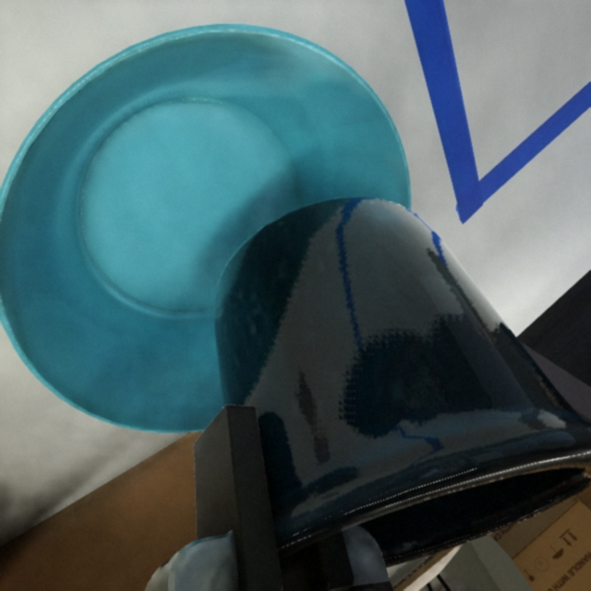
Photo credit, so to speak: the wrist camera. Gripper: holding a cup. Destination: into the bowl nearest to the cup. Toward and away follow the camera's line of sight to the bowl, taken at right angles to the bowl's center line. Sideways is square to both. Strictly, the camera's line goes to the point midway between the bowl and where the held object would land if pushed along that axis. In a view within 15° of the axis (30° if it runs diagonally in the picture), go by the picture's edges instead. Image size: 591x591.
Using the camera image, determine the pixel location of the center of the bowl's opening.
[249, 278]
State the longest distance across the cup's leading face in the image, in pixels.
228
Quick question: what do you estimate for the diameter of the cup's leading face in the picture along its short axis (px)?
150
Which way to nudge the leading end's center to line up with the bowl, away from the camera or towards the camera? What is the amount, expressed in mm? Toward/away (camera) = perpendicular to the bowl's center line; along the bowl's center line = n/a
20.3 mm towards
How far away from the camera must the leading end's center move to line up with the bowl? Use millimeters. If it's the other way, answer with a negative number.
-20.3
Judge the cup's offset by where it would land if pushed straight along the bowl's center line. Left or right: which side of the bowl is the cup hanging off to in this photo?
right
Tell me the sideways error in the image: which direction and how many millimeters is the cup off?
Right, 20.0 mm
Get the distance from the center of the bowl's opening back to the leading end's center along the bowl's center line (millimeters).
18.0
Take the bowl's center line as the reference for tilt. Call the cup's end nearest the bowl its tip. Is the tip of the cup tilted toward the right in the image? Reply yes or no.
yes
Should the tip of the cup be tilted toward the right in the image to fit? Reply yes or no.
no
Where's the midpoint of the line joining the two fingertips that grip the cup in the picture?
[253, 426]
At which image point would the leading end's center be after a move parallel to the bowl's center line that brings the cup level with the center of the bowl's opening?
[307, 272]
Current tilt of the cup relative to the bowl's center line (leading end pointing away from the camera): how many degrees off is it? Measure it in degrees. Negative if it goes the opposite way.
-3
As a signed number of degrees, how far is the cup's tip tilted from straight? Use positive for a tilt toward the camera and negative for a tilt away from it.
+3°
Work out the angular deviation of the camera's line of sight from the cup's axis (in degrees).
50
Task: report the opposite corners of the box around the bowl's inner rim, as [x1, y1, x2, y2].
[1, 34, 408, 429]
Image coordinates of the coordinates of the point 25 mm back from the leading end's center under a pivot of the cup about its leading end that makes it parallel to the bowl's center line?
[362, 324]
